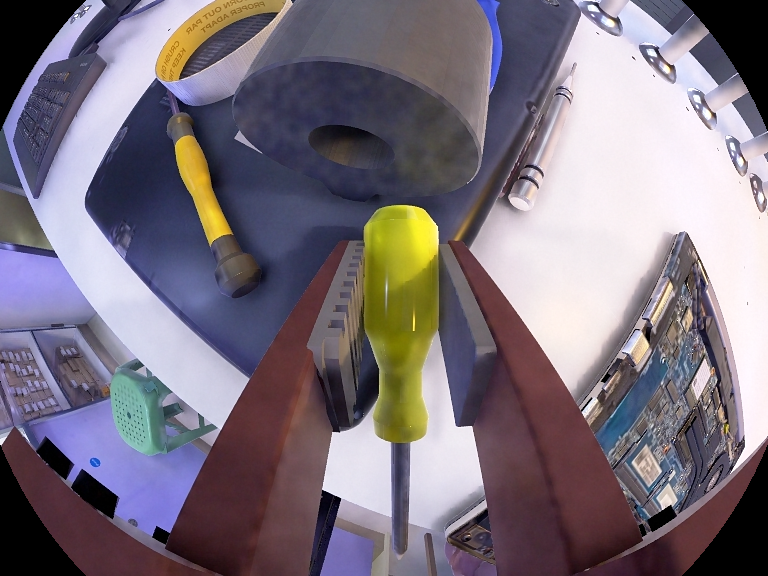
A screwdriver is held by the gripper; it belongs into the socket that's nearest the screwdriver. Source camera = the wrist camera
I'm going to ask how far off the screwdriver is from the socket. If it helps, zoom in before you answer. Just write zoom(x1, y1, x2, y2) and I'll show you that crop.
zoom(200, 0, 610, 410)
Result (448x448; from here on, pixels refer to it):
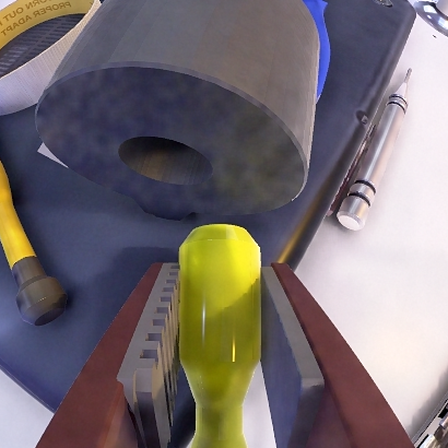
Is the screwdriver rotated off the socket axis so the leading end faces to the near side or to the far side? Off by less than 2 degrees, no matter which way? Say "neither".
Far side
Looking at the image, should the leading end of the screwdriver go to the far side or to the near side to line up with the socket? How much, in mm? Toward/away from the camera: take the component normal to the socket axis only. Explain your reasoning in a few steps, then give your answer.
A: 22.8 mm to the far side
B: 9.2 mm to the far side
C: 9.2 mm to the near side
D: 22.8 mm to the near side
Leading end at (219, 232), socket at (165, 163)
Gap along the axis ≈ 9.6 mm
Pushed straight in, it lands at (227, 196)
Its miss has a component of 16.7 px to the far side
Scale that way ≈ 1.81 px/mm
Offset = 16.7 / 1.81 = 9.2 mm
Final answer: C
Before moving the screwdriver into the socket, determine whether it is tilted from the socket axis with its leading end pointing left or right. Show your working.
Leading end at (219, 232)
30 mm back along its center line: (220, 361)
If it were straight, that would be at (189, 357)
The difference has a component of 29.6 px right
At about 4.32 px/mm, that's 29.6 / 4.32 = 6.9 mm
Its rear end leans asin(6.9 / 30) = 13° that way, so its leading end points left
Final answer: Left
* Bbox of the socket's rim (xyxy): [118, 136, 213, 184]
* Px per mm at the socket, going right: 4.6
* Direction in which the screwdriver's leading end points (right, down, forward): [0.00, -1.00, 0.04]
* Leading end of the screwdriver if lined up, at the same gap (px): (153, 202)
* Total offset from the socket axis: 18.2 mm
